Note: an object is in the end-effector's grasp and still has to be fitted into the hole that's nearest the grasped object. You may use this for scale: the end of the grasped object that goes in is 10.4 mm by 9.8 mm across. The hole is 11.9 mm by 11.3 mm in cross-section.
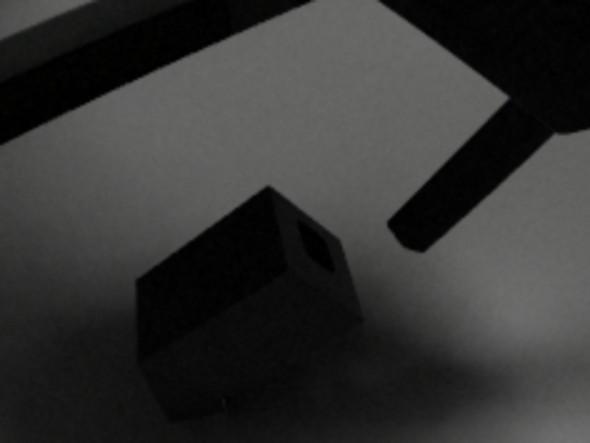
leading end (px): (403, 240)
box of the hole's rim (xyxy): [297, 220, 334, 273]
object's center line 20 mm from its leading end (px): (469, 177)
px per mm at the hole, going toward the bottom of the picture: 4.5
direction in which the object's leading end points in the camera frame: [-0.66, 0.70, 0.27]
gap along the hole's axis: 16.8 mm
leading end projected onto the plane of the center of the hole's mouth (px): (342, 278)
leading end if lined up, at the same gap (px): (377, 206)
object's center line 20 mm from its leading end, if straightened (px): (479, 189)
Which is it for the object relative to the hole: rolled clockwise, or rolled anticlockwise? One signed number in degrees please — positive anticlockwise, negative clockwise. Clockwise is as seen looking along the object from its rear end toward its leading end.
13
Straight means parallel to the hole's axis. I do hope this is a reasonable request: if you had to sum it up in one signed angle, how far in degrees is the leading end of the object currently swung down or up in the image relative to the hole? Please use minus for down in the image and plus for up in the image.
-10°
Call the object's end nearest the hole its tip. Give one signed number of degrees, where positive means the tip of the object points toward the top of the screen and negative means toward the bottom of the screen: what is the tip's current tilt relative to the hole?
-10
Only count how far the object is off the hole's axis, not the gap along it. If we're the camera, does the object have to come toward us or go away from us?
toward us
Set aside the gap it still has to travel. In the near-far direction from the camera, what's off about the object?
It's too far from the camera.
